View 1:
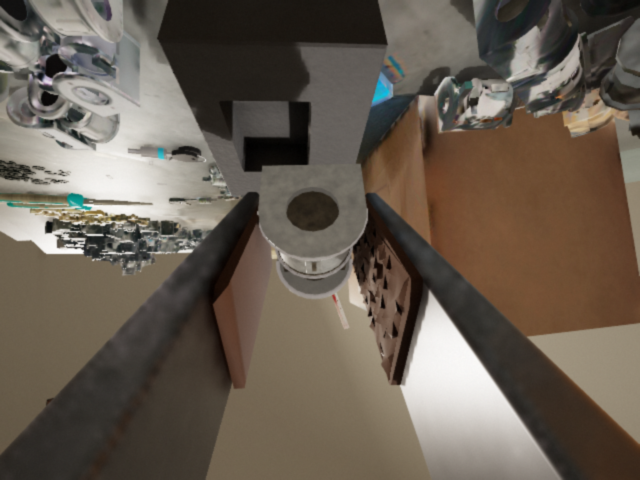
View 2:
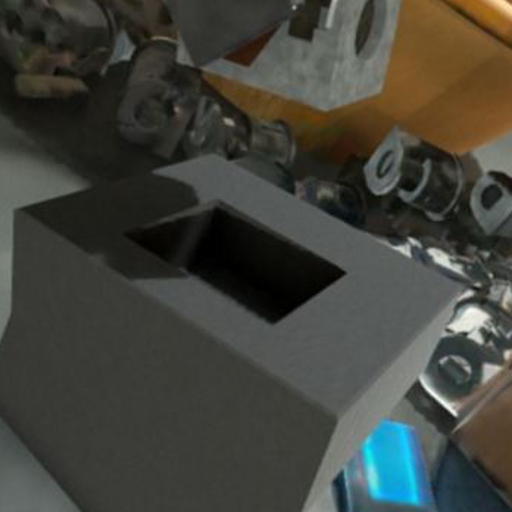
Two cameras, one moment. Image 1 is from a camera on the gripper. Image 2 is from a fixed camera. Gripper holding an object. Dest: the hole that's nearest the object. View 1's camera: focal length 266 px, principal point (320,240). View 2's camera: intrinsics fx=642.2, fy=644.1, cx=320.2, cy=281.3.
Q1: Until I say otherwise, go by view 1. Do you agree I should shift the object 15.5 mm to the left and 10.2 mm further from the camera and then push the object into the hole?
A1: Not yet. Swing the object's back end 5° further from the camera, pivoting on its leading end. Twist it 3° clockwise, as seen from its back end. Then make that move, and push it straight in.
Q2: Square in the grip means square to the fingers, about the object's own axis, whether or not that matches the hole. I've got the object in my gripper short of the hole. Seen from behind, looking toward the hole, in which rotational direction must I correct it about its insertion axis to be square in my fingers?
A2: Clockwise
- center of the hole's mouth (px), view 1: (271,142)
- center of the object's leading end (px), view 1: (312,202)
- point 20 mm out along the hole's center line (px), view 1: (270,181)
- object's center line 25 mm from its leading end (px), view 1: (314,270)
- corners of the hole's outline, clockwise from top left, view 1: (218,100), (311,101), (309,171), (242,171)
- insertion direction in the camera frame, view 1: [-0.05, -0.92, 0.38]
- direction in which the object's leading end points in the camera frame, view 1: [-0.03, -0.88, 0.47]
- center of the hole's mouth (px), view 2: (240,253)
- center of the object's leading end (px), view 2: (282,77)
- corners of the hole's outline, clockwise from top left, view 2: (121,233), (217,198), (349,272), (270,326)
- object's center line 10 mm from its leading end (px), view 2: (289,30)
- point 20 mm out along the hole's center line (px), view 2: (259,174)
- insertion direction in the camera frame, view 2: [-0.27, 0.81, 0.51]
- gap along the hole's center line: 35.6 mm
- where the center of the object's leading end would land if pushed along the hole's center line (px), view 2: (248,217)
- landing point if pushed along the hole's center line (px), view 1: (309,125)
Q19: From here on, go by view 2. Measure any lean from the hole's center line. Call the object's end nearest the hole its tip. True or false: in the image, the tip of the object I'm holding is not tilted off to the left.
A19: True
